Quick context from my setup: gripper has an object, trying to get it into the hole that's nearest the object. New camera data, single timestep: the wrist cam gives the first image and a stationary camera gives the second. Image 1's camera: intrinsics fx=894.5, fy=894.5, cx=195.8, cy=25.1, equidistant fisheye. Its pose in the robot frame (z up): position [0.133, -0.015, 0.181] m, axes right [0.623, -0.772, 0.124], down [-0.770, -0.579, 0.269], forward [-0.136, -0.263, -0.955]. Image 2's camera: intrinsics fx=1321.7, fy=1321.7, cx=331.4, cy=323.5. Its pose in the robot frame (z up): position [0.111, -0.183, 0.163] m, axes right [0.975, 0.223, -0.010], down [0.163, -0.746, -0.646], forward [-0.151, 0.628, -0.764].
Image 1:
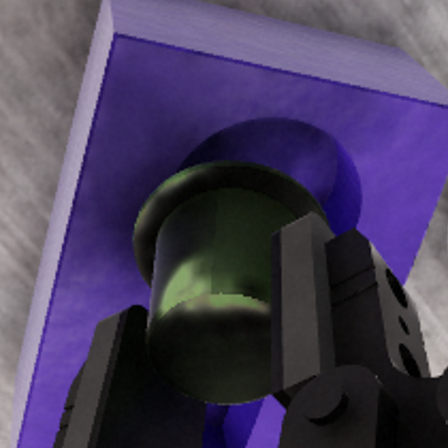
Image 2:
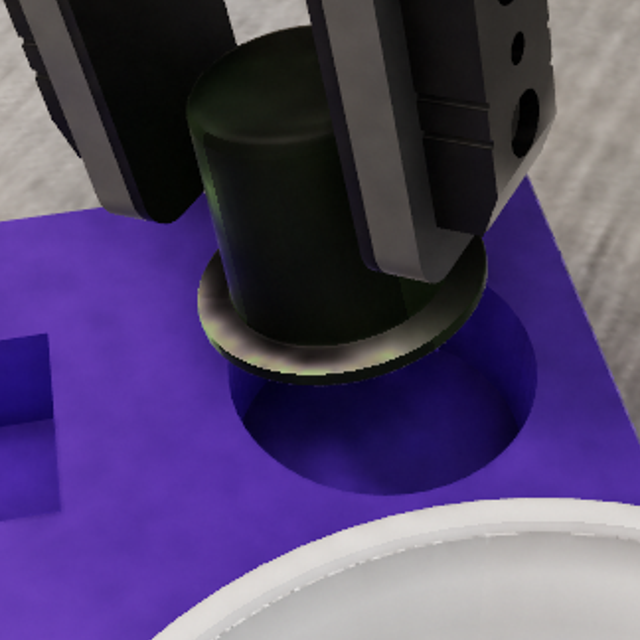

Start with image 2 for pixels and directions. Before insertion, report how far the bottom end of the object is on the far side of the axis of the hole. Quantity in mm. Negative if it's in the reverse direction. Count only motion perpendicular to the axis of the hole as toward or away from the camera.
6
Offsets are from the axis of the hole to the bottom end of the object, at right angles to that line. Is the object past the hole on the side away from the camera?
Yes
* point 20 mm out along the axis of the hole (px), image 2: (385, 249)
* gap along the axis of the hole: 8 mm
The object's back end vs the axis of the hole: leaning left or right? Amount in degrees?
left, 10°
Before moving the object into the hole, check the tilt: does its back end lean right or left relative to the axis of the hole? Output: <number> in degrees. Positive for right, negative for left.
-10
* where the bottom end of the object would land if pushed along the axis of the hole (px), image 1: (225, 222)
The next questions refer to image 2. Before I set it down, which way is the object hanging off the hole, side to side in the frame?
Left
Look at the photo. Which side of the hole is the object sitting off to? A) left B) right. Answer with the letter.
A
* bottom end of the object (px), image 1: (232, 244)
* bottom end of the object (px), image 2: (342, 283)
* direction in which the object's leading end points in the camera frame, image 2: [0.18, 0.73, 0.66]
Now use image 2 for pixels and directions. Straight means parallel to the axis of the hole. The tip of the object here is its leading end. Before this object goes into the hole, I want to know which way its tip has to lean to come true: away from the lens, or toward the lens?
Away from the lens
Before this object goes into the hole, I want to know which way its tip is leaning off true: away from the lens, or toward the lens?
Toward the lens
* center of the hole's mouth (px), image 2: (382, 364)
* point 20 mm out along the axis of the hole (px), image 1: (288, 267)
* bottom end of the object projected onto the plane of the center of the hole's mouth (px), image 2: (342, 328)
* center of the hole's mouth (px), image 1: (264, 211)
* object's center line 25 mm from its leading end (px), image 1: (226, 339)
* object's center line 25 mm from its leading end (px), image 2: (300, 105)
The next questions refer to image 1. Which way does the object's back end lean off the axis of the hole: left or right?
left
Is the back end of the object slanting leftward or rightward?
It slants leftward.
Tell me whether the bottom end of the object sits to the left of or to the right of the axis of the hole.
left
